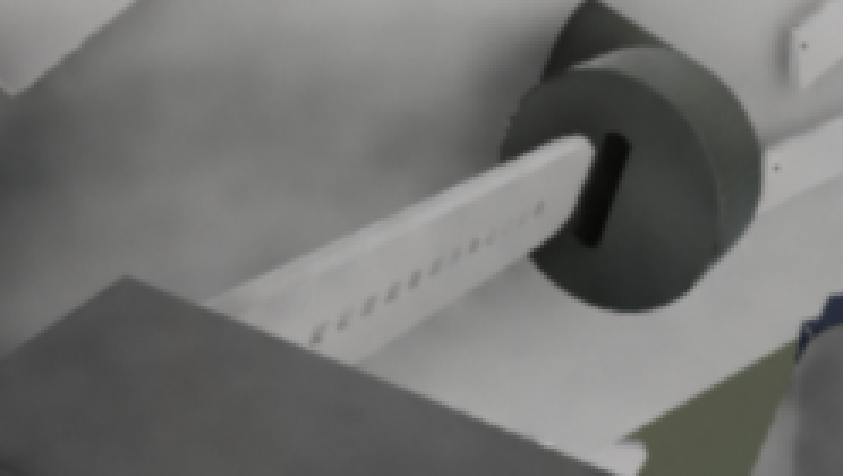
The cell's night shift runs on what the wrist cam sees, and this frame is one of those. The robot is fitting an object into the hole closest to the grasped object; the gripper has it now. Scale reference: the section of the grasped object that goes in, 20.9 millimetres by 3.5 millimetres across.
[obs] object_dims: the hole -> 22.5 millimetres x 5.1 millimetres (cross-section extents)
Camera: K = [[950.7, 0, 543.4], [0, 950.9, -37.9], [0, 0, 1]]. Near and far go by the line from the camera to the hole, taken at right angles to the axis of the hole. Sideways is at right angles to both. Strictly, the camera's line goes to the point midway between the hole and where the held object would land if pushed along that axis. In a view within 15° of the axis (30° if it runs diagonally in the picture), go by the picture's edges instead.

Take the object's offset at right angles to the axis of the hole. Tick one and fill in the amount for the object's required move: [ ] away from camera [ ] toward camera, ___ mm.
Toward camera, 1 mm
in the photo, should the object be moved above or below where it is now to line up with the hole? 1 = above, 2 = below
2
